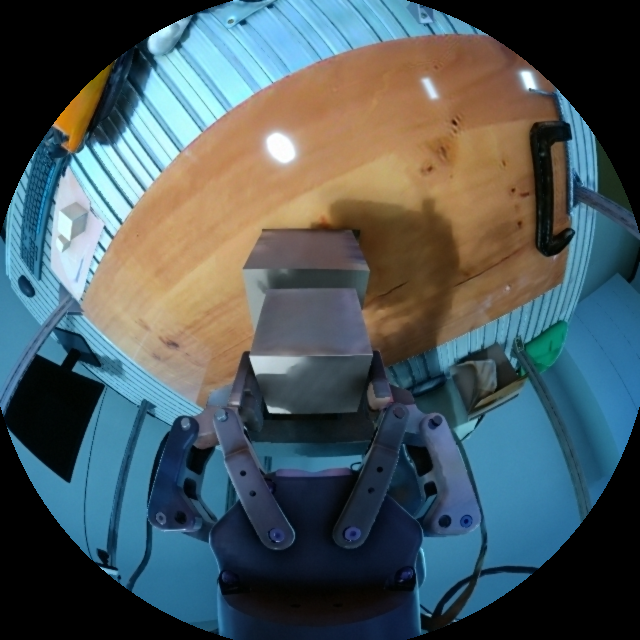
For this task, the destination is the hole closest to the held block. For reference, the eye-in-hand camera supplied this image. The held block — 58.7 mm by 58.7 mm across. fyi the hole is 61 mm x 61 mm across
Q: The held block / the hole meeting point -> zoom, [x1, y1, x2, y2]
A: [220, 280, 440, 500]
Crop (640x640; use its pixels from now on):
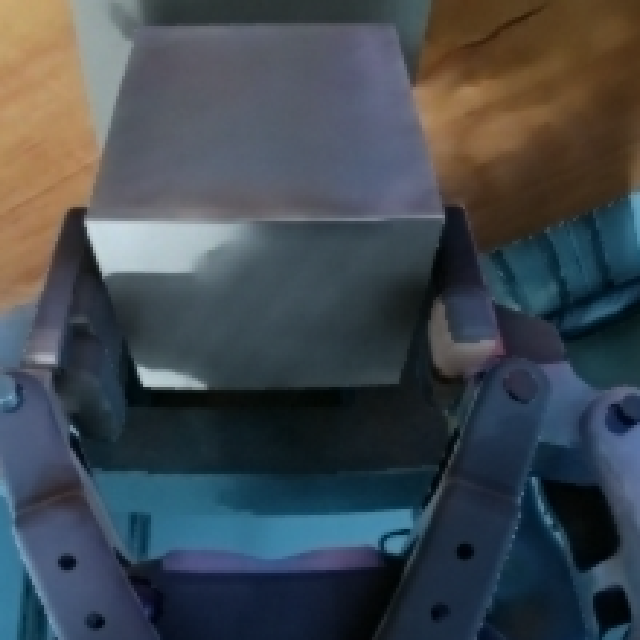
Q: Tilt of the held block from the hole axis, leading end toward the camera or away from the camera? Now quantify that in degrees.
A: 2° toward
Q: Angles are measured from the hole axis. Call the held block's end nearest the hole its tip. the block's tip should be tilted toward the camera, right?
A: no
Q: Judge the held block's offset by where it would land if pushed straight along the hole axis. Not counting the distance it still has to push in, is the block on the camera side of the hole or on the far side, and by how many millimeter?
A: On the camera side, 6.9 mm.
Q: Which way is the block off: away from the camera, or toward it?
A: toward
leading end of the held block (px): (269, 286)
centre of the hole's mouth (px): (240, 311)
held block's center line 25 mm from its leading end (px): (267, 221)
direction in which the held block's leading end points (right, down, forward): [-0.01, 0.77, 0.64]
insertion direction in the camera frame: [-0.01, 0.75, 0.66]
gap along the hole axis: 22.5 mm
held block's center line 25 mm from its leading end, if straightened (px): (267, 224)
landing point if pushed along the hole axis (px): (270, 330)
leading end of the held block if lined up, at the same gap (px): (236, 266)
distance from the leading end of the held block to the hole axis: 10.7 mm
